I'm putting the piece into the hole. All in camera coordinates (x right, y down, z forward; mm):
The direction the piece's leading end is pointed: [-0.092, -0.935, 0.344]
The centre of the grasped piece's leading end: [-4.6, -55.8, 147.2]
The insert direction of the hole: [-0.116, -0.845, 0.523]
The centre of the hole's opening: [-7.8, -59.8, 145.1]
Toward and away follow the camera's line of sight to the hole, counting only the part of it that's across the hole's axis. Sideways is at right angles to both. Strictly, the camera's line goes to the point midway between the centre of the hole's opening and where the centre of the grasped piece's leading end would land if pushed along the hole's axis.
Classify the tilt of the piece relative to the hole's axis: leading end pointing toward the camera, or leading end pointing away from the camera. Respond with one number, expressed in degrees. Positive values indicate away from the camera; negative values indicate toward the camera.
-11

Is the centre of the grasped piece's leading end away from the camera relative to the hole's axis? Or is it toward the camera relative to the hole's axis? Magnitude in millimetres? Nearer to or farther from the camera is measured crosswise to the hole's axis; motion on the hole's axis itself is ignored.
away, 4 mm

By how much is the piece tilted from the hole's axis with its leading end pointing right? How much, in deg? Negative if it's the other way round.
2

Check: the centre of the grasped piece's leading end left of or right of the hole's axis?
right
